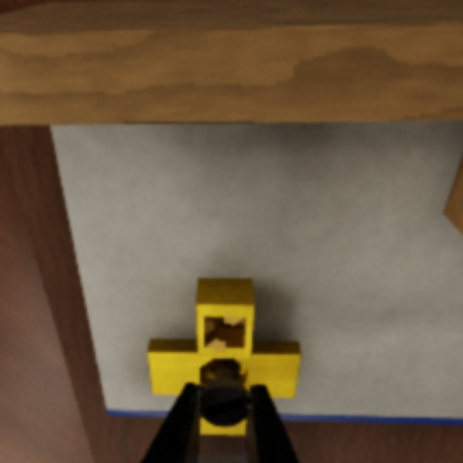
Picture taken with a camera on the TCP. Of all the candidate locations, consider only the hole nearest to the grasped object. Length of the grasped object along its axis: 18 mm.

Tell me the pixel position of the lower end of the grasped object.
x=223, y=372
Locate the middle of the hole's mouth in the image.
x=223, y=375
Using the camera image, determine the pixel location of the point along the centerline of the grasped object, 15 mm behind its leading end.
x=224, y=400
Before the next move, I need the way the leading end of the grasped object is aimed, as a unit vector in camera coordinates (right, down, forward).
[0.05, -0.37, 0.93]
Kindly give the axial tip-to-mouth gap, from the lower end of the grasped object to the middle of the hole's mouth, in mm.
0.5 mm
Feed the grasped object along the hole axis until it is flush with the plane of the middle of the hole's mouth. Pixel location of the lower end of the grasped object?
x=223, y=371
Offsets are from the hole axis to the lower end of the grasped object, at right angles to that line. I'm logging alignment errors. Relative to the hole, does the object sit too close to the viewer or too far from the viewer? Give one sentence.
It sits too close to the viewer.
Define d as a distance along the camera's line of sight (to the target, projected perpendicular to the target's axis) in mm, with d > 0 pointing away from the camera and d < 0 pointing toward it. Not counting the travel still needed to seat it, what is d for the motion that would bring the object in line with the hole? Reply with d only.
1.9
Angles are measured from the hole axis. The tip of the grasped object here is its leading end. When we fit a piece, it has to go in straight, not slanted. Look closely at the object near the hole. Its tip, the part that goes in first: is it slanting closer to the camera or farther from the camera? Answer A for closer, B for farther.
B
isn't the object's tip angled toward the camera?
no
